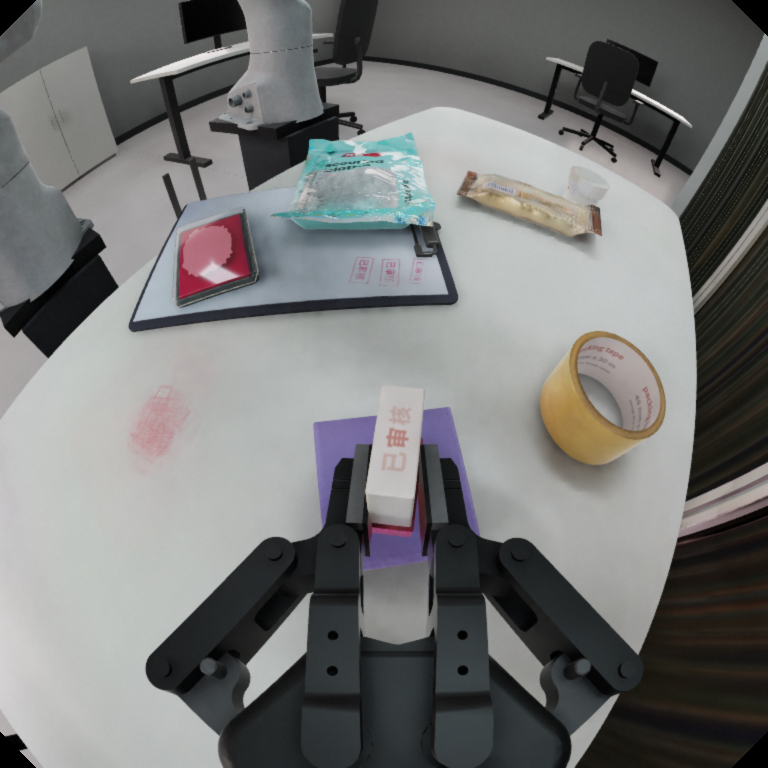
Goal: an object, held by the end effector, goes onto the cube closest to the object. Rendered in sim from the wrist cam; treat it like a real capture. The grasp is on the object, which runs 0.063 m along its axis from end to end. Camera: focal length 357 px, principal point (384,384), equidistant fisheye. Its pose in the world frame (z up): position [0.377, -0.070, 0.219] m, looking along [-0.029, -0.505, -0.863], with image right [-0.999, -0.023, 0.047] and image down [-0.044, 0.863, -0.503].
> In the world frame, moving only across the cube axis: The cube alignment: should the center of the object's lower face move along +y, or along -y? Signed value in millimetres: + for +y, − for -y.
-4
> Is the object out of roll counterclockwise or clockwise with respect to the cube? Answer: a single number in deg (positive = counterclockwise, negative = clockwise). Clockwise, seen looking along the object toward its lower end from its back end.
-16
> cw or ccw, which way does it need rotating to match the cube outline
ccw
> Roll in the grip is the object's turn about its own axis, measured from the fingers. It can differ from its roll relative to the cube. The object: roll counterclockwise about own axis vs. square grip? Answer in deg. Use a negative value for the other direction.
-7
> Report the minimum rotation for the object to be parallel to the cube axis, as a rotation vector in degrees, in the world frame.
[0, -4, 0]
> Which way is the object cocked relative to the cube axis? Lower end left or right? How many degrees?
4 deg right
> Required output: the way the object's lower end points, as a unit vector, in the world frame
[-0.07, 0.00, -1.00]
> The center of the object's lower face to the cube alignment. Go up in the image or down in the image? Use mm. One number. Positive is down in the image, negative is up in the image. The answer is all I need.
-4
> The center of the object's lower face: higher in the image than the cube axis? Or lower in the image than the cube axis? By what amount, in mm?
4 mm lower
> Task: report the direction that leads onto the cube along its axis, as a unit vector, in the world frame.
[0.00, 0.00, -1.00]
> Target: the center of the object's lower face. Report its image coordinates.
(395,492)
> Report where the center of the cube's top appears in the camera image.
(394,485)
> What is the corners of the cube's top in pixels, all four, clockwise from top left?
(312,421), (450,405), (483,548), (327,574)
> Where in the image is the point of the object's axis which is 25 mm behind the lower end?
(395,476)
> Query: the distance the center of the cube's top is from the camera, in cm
15.8 cm
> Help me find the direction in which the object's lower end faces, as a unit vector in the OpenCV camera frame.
[0.02, 0.51, 0.86]
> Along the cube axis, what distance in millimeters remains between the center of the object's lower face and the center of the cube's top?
Hard to tell when looking along the axis: roughly 0 to 14 mm. A look from the side would help.
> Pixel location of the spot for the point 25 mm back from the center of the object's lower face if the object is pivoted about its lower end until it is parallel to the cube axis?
(400,476)
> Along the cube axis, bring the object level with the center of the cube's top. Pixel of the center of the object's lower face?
(394,493)
